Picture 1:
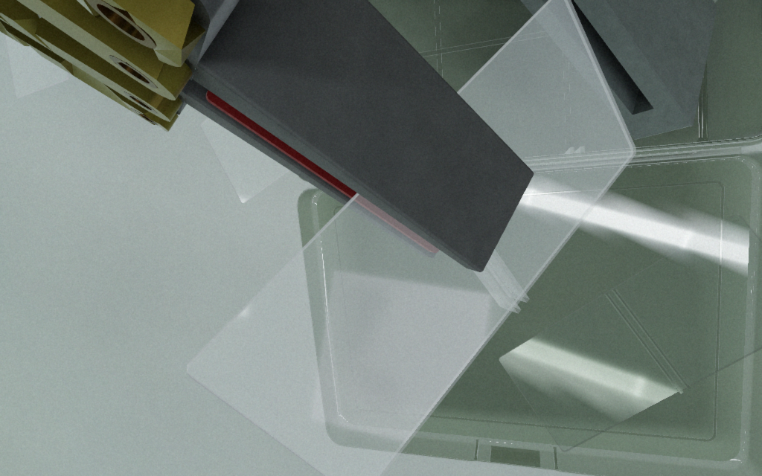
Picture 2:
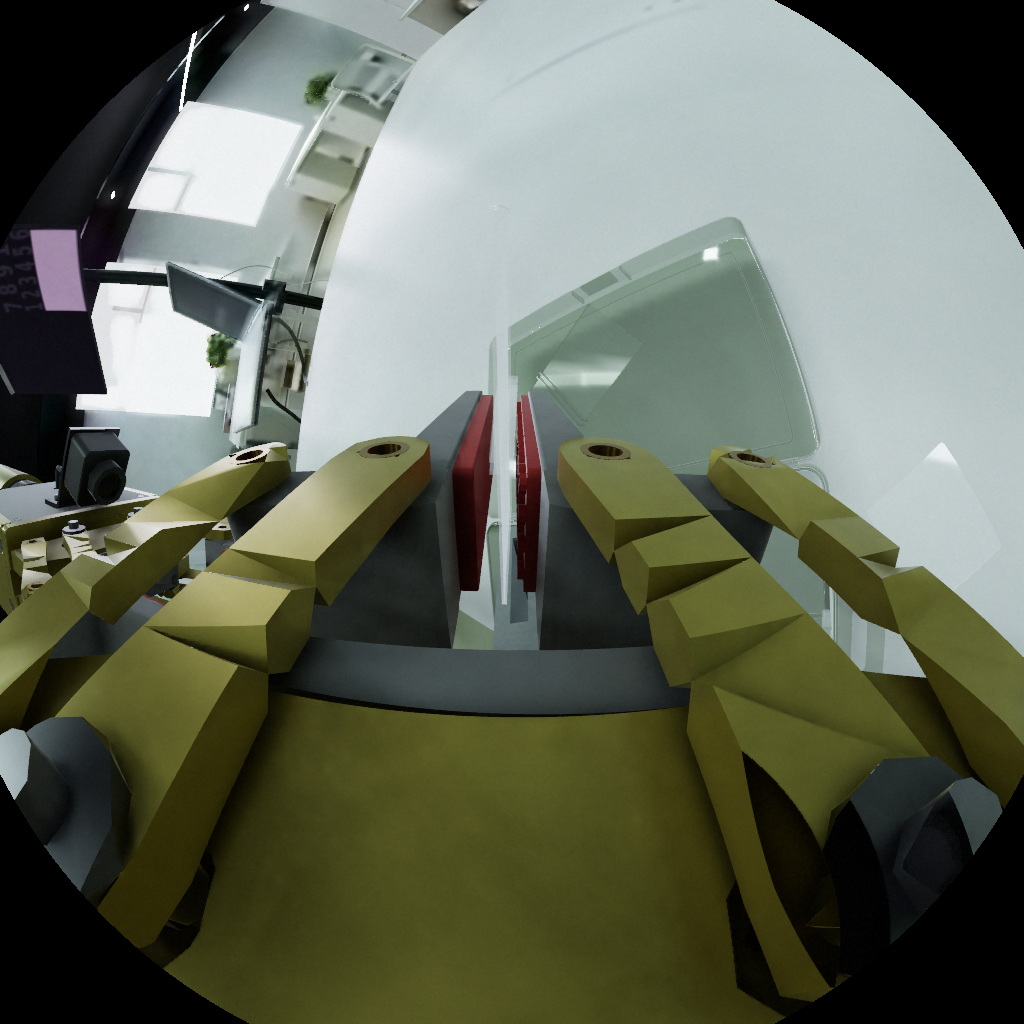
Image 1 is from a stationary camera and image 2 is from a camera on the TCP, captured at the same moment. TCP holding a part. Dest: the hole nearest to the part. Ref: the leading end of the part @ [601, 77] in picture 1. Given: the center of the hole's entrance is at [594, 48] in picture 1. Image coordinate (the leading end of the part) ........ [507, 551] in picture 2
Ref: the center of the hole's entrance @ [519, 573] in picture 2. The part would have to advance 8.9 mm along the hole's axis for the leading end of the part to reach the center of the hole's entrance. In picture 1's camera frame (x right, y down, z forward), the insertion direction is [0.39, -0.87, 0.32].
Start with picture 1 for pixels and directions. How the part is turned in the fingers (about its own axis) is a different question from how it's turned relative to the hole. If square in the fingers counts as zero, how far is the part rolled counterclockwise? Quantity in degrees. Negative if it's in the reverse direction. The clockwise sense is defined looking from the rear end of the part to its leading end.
-1.5
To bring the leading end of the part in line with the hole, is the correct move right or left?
Left
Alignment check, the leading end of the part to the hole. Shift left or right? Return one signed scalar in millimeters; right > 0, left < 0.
-4
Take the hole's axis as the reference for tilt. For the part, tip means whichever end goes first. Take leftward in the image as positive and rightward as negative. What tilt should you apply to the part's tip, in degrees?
18.5°
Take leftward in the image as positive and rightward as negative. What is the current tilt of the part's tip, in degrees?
-18.5°
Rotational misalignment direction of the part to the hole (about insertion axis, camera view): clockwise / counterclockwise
clockwise
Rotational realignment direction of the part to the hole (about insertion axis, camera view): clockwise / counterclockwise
counterclockwise
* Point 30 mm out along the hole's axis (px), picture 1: [565, 141]
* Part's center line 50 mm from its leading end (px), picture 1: [480, 216]
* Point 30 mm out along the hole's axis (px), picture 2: [501, 502]
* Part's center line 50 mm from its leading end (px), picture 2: [505, 433]
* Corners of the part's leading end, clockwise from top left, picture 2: [507, 507], [511, 507], [506, 606], [501, 606]
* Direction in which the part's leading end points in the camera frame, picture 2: [0.00, 0.73, 0.68]
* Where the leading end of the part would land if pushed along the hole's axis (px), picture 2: [512, 570]
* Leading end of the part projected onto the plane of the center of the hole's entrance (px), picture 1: [609, 51]
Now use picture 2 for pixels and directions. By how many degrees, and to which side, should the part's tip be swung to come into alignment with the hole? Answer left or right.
9.0 degrees, right
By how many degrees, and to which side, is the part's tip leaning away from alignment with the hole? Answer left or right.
9.0 degrees, left
